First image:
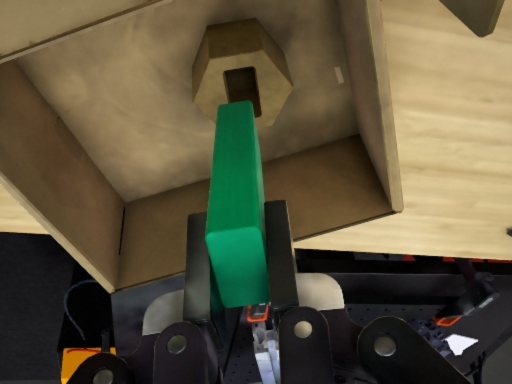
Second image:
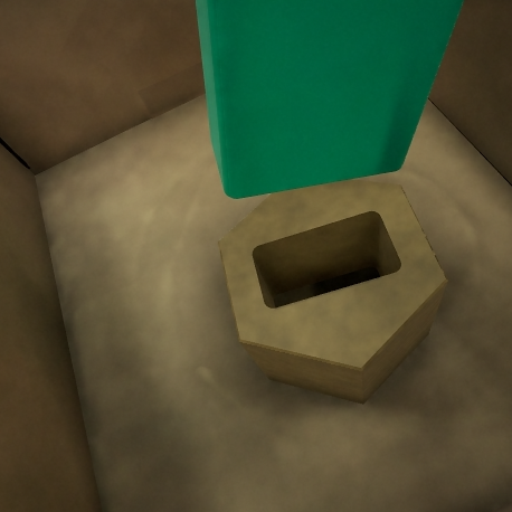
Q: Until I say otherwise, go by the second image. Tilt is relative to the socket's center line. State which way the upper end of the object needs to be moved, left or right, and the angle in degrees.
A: Left, 13 degrees

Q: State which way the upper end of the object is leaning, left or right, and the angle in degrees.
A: Right, 13 degrees

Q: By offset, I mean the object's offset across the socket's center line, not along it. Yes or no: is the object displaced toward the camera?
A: No

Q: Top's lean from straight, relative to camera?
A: 4° away from the camera.

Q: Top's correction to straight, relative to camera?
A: 4° toward the camera.

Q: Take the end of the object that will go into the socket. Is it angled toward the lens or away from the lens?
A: Toward the lens
